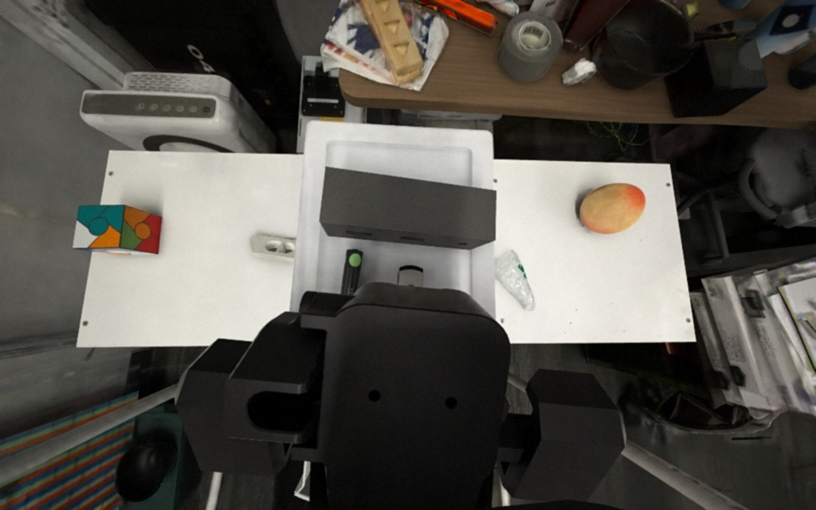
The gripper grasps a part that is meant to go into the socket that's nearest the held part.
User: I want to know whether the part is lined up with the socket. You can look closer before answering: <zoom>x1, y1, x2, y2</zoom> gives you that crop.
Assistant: <zoom>360, 230, 460, 330</zoom>
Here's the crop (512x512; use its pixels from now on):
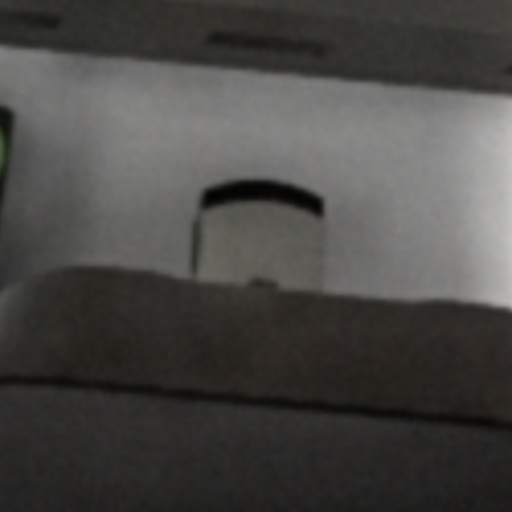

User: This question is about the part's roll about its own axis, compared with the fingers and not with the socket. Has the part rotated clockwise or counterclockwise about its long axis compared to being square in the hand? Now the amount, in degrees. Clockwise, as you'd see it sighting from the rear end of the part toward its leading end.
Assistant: 6° clockwise

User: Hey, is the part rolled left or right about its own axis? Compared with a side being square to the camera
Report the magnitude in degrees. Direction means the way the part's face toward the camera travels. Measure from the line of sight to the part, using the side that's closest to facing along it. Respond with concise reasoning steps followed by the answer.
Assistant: Across its leading end, its midline runs from [213, 180] to [309, 188]
Square to the camera, that would run from [213, 182] to [310, 187]
So it's rolled about 9° right
Answer: 9° right

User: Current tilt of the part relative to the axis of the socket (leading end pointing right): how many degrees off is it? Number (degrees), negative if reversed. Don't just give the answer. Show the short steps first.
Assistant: Leading end at [261, 184]
10 mm back along its center line: [258, 250]
If it were straight, that would be at [257, 250]
The difference has a component of 0.8 px right
At about 6.68 px/mm, that's 0.8 / 6.68 = 0.1 mm
Its rear end leans asin(0.1 / 10) = 1° that way, so its leading end points left
Answer: -1

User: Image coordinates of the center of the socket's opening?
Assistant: [269, 44]

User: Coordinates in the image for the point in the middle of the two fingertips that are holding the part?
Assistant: [237, 433]

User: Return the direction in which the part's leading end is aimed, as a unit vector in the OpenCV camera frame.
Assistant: [0.05, -0.97, 0.24]

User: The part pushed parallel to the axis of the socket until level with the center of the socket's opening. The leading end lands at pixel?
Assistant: [271, 42]

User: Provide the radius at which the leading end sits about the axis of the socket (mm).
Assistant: 1.6
